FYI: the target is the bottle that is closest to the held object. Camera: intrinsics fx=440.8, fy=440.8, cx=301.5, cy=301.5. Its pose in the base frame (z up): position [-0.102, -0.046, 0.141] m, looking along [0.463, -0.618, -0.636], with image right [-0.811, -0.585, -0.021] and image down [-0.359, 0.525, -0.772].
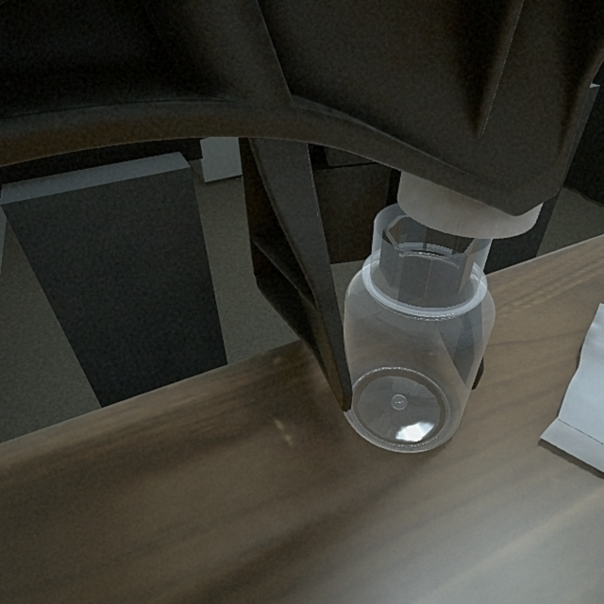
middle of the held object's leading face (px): [464, 205]

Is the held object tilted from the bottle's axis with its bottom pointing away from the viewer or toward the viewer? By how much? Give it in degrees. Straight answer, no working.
2° toward

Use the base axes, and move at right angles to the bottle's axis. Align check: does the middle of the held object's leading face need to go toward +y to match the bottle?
yes
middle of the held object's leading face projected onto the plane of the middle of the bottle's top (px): [459, 226]

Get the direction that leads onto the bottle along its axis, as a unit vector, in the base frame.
[0.00, 0.00, -1.00]
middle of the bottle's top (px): [430, 234]

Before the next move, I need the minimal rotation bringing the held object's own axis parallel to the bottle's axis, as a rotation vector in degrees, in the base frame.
[-3, 1, 0]
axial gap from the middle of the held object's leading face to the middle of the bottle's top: 6.4 mm
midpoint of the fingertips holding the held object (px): [480, 176]
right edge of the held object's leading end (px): [535, 217]
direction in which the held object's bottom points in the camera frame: [-0.03, 0.79, 0.61]

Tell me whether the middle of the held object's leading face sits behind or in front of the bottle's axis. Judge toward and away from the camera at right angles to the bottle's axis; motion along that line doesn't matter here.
behind

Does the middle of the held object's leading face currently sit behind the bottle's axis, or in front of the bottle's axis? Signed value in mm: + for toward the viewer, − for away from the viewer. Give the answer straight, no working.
-7.1

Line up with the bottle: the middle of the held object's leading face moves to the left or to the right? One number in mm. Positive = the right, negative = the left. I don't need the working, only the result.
-7.2

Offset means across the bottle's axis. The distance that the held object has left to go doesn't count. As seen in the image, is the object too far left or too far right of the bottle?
Too far right
